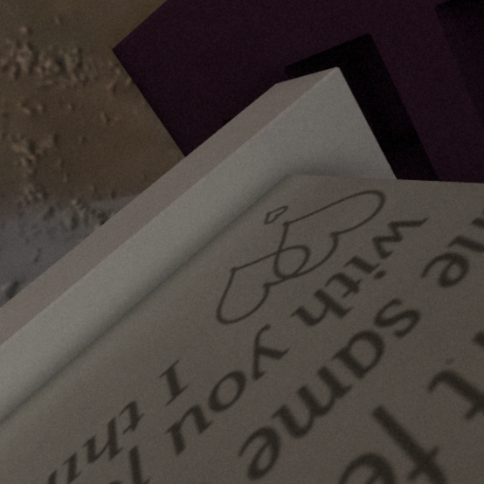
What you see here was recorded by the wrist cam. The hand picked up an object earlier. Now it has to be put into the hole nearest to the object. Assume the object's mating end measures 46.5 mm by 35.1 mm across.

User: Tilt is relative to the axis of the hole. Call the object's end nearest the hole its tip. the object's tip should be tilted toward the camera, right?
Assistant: no
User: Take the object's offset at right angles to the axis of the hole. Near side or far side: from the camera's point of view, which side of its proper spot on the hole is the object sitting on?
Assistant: Far side
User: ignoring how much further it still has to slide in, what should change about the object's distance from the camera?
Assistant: make it closer
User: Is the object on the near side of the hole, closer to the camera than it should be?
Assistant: No
